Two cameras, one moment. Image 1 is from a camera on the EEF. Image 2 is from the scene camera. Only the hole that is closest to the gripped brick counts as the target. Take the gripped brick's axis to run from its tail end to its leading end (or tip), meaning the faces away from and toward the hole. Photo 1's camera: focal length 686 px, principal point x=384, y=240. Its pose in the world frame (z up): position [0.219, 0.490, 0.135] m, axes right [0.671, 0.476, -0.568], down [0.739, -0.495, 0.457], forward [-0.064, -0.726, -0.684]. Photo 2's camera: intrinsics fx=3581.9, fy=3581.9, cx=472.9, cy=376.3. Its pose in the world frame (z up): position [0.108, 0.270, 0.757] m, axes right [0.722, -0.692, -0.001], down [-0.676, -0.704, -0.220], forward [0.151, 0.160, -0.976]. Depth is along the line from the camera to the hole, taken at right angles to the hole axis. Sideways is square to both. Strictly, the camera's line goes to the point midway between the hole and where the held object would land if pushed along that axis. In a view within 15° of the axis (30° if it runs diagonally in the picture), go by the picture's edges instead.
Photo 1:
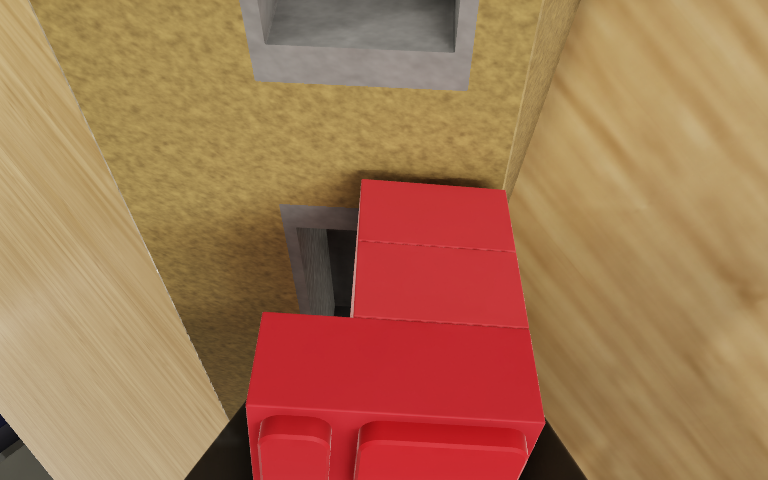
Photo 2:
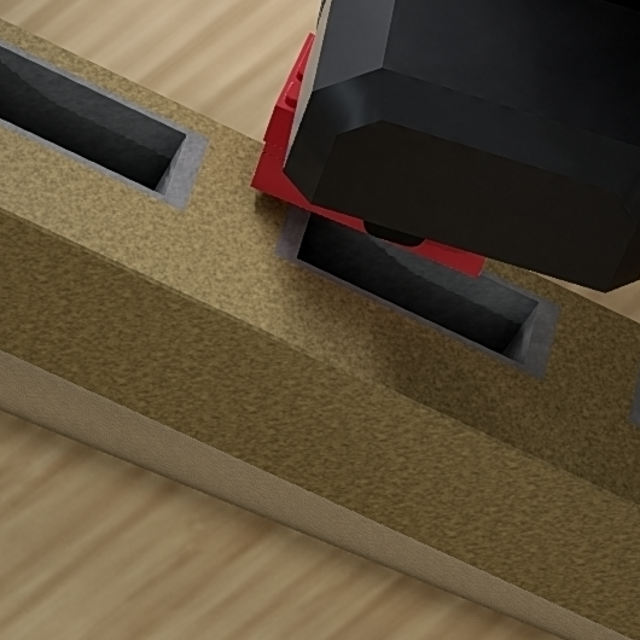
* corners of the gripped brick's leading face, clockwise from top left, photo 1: x=361, y=178, x=505, y=189, x=442, y=418, x=342, y=412
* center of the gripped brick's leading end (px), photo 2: x=374, y=207
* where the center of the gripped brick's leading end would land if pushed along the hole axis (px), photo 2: x=360, y=228
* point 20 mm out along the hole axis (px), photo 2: x=462, y=219
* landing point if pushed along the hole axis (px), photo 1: x=411, y=279
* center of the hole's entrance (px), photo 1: x=369, y=327
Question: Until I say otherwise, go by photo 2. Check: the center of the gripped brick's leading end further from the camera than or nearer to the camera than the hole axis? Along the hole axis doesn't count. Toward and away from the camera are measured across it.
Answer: further
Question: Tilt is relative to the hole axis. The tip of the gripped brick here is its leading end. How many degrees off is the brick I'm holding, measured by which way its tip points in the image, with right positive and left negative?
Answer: 9°
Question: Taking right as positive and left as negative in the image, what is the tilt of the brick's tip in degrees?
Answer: 9°
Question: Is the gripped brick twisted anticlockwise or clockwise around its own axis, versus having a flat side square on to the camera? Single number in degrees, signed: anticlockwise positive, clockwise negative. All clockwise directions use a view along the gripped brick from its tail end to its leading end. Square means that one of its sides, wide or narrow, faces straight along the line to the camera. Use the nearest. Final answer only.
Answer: -1
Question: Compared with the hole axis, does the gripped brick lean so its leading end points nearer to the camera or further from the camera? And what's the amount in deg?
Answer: nearer, 1°
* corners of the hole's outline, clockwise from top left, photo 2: x=316, y=196, x=539, y=302, x=523, y=365, x=296, y=258
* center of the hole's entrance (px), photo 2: x=419, y=280
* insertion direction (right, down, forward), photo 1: [0.07, -0.80, 0.59]
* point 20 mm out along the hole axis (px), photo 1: x=357, y=453
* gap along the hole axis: 7 mm
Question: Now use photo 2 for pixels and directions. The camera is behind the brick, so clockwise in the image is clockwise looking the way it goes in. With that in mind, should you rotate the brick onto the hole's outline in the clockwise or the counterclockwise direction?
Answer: Rotate it in the counterclockwise direction.
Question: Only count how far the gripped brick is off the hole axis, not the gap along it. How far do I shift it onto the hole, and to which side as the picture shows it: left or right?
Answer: 15 mm to the right
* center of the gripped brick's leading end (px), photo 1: x=409, y=321
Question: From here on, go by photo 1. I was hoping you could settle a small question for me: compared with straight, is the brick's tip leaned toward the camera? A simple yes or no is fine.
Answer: No
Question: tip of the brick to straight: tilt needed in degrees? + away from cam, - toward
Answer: -9°
